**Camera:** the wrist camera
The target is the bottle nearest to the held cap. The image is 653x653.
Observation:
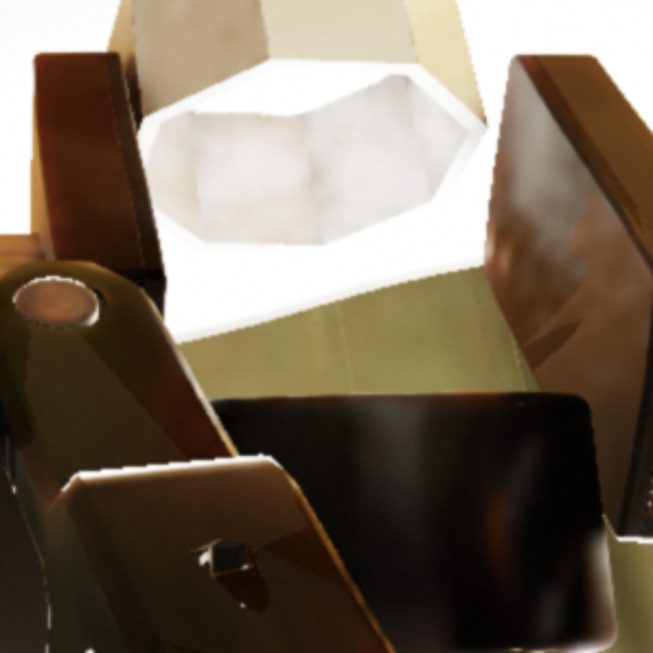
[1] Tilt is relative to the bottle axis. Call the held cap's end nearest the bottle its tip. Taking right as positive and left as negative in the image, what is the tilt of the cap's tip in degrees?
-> 6.4°

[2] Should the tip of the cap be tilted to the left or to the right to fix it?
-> The tip should be tilted to the left.

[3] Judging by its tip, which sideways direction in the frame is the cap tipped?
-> Right

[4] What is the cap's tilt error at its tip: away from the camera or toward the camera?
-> The tip is off by 23.6° toward the camera.

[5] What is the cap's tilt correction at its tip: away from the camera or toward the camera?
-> The tip needs 23.6° away from the camera.

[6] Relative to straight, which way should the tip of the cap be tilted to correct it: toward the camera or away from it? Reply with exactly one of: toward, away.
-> away
